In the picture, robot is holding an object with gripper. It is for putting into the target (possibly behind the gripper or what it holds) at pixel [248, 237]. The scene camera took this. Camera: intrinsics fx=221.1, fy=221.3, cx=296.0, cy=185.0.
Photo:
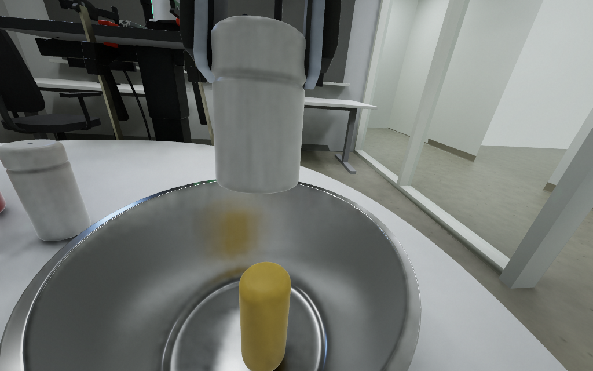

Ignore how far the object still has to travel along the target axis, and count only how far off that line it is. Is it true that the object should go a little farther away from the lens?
No

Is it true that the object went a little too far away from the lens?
Yes

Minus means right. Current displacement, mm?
-5.1 mm

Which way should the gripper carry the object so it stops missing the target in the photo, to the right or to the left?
It should carry it to the left.

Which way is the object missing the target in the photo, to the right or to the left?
It's missing it to the right.

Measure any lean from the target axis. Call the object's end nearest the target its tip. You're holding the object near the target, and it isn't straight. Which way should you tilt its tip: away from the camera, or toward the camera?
away
